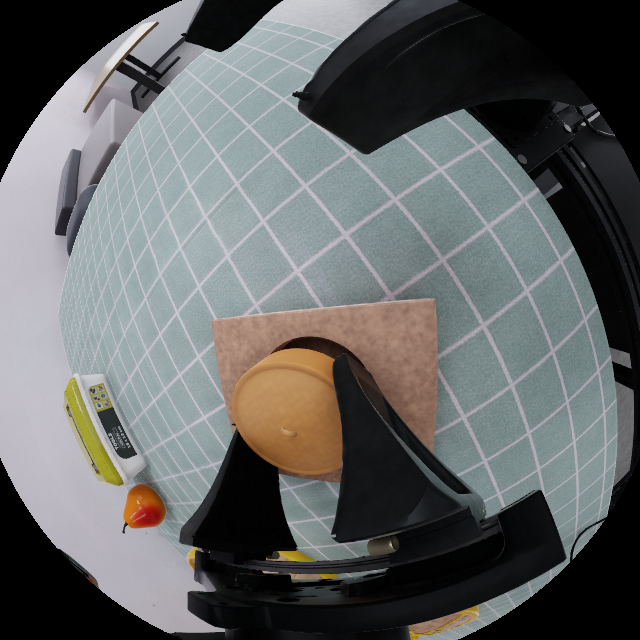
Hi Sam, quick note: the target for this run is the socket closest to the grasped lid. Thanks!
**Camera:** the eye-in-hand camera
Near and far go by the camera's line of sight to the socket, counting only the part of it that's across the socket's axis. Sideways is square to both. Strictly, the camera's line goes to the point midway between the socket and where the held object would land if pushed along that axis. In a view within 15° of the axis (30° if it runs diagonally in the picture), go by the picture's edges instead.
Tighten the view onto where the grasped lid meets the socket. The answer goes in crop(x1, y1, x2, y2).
crop(190, 310, 390, 510)
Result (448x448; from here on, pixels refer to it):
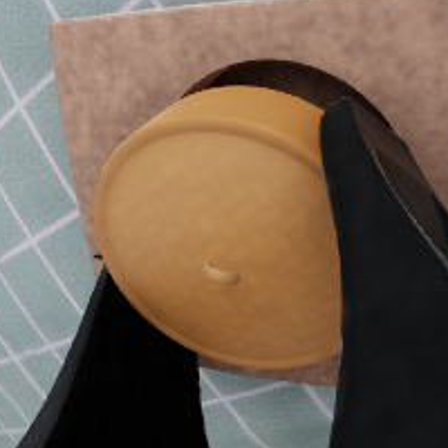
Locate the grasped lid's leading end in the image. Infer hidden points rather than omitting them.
(254, 217)
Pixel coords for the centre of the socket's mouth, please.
(275, 195)
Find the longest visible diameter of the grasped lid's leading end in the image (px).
275 px
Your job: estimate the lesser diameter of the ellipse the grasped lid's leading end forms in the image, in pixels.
222 px
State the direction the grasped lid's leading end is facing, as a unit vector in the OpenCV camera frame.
[0.24, -0.19, 0.95]
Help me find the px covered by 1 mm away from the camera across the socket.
3.7
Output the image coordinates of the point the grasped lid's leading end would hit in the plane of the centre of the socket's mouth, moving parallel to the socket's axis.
(264, 206)
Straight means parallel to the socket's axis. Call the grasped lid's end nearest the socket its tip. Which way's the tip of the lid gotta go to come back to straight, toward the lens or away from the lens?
Away
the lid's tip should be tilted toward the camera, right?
no
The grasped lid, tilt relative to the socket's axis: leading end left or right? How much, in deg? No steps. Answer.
Left, 6°
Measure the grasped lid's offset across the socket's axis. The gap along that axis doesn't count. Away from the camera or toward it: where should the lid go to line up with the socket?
Toward it
